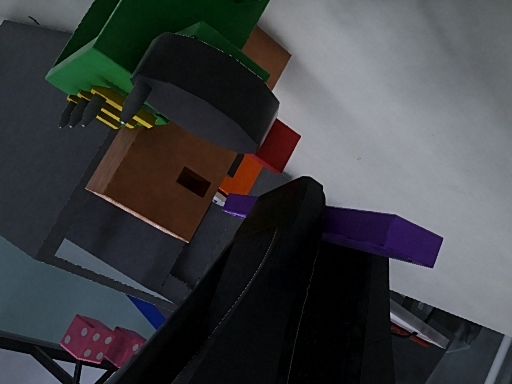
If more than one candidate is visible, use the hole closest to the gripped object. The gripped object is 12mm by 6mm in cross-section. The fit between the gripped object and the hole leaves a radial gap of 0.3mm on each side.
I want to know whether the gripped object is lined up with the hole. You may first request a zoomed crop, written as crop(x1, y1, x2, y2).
crop(130, 120, 280, 270)
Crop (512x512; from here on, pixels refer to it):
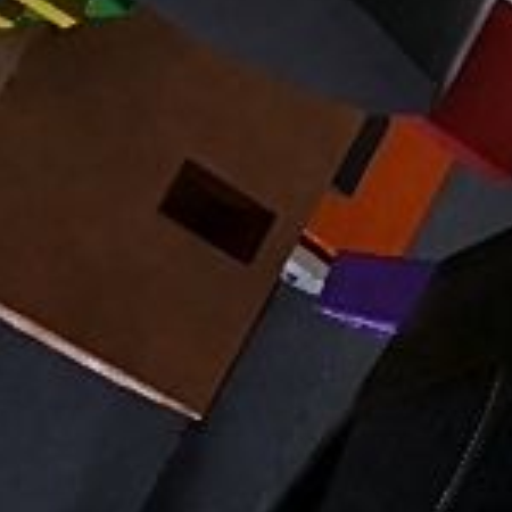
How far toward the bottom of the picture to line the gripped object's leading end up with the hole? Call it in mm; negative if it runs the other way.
-5.2
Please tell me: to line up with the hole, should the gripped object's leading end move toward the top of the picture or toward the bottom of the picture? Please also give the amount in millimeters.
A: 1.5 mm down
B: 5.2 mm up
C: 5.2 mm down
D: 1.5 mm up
B
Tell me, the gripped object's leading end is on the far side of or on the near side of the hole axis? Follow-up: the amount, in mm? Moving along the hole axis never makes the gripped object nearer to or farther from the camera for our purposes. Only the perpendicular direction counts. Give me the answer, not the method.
4.2 mm to the far side
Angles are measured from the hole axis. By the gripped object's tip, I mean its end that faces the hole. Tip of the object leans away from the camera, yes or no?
Yes
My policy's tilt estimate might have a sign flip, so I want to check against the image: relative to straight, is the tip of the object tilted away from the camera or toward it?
The tip is tilted away from the camera.
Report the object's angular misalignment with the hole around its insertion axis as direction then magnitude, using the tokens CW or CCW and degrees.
CCW 7
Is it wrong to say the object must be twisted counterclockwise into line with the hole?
Yes
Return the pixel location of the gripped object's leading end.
[379, 301]
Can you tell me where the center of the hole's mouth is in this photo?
[218, 213]
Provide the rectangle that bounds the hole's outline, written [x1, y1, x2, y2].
[156, 157, 278, 267]
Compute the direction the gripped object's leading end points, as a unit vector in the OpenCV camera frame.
[-0.39, -0.04, 0.92]
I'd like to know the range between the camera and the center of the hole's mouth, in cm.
20.1 cm
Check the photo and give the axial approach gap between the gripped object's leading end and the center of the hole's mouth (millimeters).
32.4
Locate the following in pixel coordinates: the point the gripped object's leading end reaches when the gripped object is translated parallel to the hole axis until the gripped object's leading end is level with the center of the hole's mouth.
[242, 267]
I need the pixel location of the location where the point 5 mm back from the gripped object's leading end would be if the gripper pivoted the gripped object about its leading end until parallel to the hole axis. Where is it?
[405, 308]
